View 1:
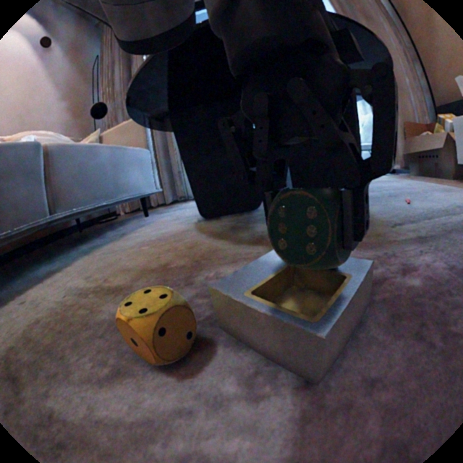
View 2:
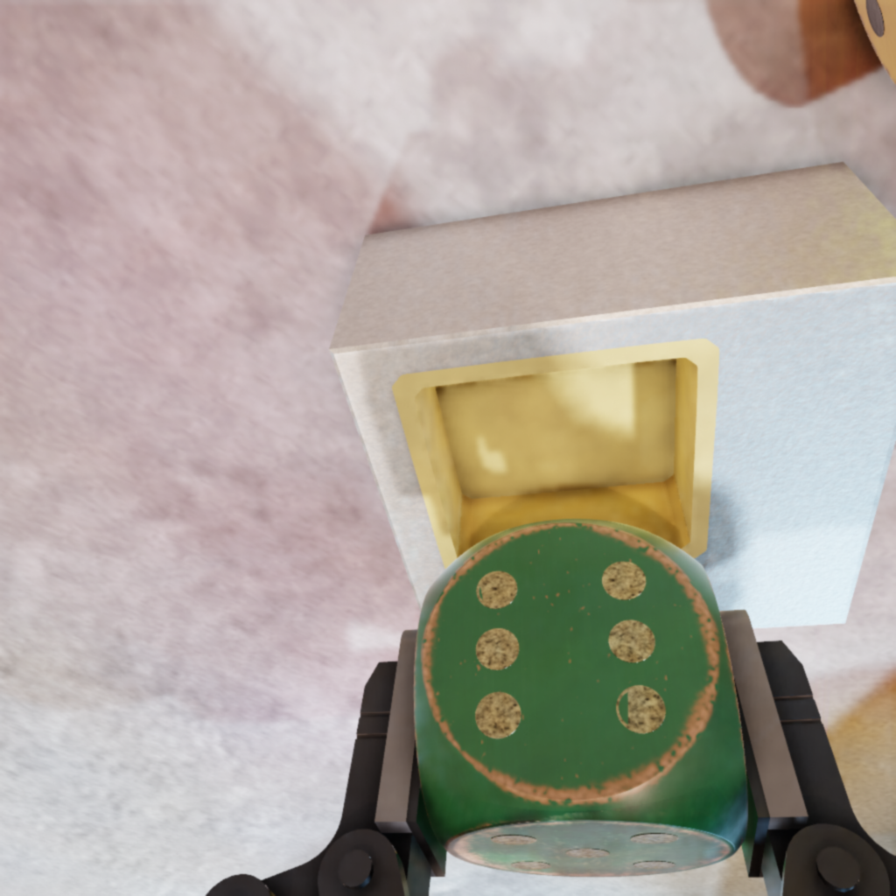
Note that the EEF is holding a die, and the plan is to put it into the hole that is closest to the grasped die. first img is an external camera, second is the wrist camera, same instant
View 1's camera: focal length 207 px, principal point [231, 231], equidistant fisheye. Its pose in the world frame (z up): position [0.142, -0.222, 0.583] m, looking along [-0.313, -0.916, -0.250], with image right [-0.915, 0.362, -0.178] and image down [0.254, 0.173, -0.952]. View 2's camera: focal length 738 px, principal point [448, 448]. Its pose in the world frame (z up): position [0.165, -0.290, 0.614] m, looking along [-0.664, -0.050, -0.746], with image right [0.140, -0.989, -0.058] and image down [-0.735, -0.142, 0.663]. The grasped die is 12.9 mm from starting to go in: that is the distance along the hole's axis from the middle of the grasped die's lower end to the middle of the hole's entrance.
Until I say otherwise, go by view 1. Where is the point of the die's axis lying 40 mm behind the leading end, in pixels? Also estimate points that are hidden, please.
[314, 203]
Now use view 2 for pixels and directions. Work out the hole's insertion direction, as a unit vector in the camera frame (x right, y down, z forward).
[0.06, -0.66, 0.75]
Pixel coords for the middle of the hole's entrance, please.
[562, 475]
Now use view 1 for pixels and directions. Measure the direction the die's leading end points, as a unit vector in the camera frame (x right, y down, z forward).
[0.04, 0.99, 0.15]
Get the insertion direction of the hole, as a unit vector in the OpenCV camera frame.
[0.18, 0.95, 0.25]
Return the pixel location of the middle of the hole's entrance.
[300, 285]
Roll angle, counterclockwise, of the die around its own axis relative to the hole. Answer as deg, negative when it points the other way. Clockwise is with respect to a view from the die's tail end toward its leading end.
1
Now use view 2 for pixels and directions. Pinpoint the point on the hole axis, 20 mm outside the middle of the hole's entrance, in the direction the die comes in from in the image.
[568, 552]
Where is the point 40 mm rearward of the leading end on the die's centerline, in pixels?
[582, 790]
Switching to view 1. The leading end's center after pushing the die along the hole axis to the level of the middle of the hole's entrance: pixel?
[313, 275]
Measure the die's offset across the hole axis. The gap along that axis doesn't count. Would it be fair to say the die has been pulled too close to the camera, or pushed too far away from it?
pushed
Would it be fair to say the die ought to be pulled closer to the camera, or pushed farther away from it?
pulled
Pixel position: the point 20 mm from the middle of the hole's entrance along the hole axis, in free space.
[299, 259]
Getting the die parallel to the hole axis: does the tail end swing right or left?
left
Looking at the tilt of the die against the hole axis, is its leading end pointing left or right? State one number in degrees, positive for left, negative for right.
5
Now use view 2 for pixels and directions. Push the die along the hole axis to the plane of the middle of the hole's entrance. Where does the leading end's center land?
[562, 532]
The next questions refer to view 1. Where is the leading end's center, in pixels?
[313, 259]
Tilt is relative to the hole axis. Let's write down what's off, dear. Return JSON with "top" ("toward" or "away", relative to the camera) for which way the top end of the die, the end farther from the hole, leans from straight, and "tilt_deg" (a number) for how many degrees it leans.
{"top": "away", "tilt_deg": 8}
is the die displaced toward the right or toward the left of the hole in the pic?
toward the right
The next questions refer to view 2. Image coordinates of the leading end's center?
[566, 579]
